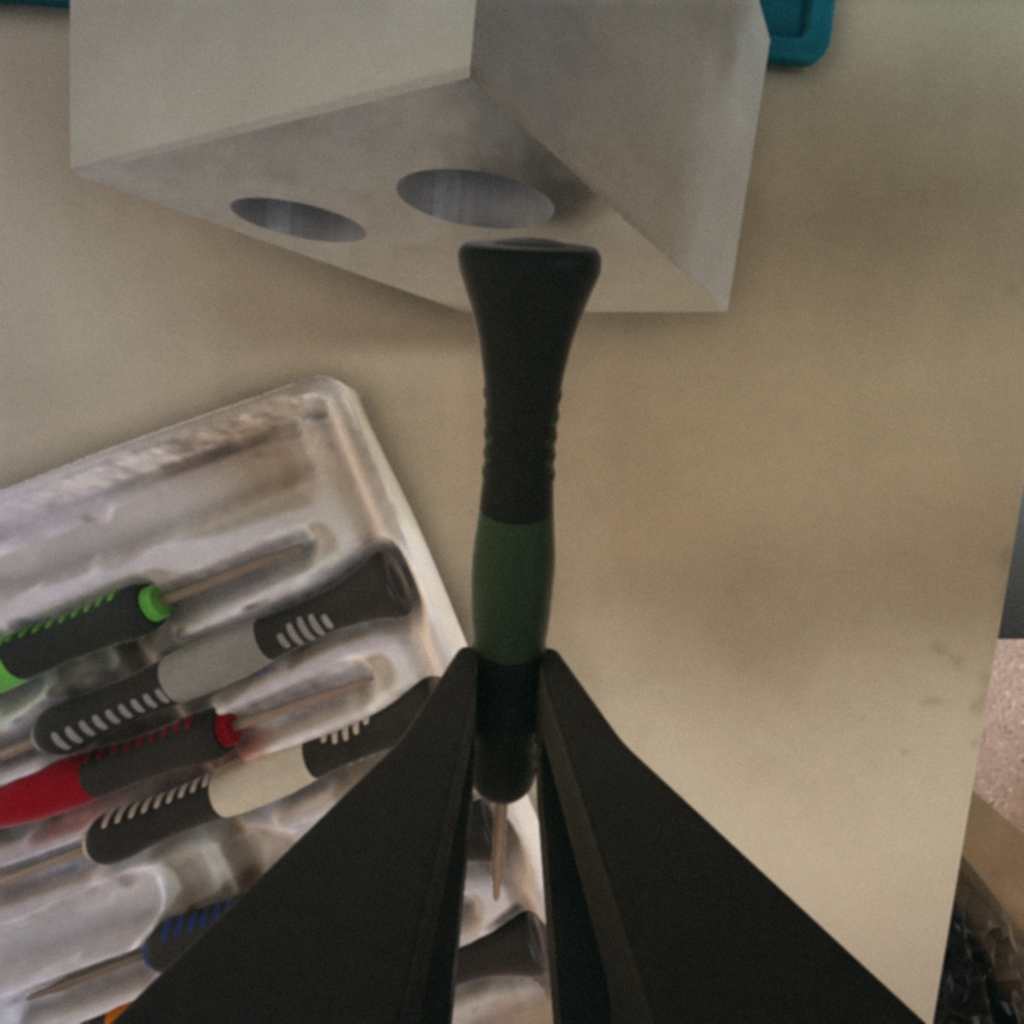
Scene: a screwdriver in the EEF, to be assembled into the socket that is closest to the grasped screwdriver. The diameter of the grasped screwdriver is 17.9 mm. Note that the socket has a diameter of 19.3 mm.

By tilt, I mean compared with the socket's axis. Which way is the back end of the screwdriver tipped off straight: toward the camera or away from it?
The back end is tipped away from the camera.
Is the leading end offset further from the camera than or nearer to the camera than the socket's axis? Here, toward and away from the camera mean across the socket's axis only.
nearer
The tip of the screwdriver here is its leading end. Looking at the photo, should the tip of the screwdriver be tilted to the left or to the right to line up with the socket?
To the right.
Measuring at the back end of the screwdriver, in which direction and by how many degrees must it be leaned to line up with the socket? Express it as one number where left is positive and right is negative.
+4°
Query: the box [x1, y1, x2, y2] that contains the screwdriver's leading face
[459, 232, 601, 242]
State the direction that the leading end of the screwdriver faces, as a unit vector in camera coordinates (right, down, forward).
[0.04, -0.88, -0.46]
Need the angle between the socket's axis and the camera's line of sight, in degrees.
72
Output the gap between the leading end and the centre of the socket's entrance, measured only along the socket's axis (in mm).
3.5
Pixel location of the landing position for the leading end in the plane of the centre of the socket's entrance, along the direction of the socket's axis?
(533, 207)
